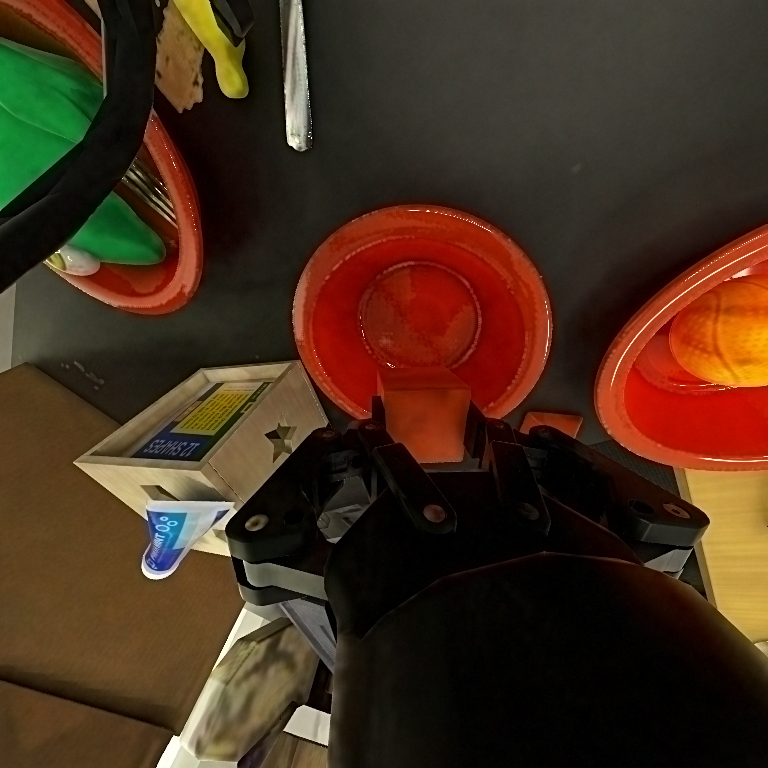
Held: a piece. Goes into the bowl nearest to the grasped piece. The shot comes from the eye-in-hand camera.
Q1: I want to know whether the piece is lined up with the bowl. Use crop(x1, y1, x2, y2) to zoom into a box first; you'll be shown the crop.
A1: crop(190, 60, 650, 520)
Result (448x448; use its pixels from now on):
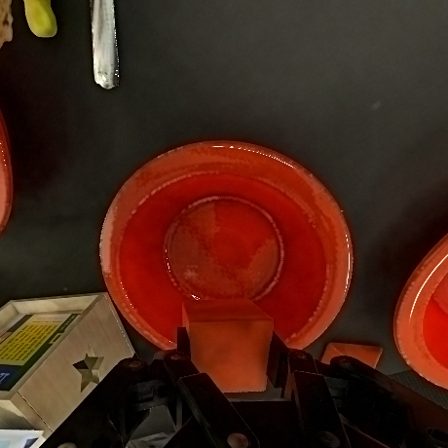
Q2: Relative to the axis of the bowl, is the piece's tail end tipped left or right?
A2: right
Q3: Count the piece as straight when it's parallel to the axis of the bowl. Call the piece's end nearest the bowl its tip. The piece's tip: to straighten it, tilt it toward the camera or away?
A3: Toward, by 19°.
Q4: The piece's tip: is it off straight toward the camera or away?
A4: Away, by 19°.
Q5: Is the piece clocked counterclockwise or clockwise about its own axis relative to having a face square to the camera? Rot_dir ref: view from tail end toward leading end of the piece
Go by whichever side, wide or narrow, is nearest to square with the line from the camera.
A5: clockwise
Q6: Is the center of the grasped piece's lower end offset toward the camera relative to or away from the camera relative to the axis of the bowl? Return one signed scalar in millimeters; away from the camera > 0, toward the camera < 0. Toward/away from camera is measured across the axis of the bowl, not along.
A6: 23
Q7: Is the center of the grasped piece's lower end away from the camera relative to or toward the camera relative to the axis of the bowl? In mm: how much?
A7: 23 mm away
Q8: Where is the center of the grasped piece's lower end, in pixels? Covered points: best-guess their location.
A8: (214, 329)
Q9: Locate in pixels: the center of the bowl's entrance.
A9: (212, 286)
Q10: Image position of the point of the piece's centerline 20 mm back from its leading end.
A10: (218, 342)
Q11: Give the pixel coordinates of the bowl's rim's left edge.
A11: (114, 262)
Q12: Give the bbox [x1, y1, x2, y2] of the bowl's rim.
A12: [116, 173, 326, 358]
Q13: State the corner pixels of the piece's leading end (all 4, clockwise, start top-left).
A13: (182, 299), (248, 298), (243, 357), (183, 359)
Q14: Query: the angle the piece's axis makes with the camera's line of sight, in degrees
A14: 26
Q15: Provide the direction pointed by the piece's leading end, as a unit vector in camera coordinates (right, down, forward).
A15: [-0.05, -0.37, 0.93]
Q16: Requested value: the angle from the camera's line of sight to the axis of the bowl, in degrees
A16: 32
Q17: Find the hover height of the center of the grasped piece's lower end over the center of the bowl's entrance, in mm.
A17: 19
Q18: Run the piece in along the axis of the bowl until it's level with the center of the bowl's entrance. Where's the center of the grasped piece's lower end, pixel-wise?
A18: (218, 314)
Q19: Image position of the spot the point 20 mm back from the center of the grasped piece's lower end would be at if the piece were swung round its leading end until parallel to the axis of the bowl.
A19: (210, 349)
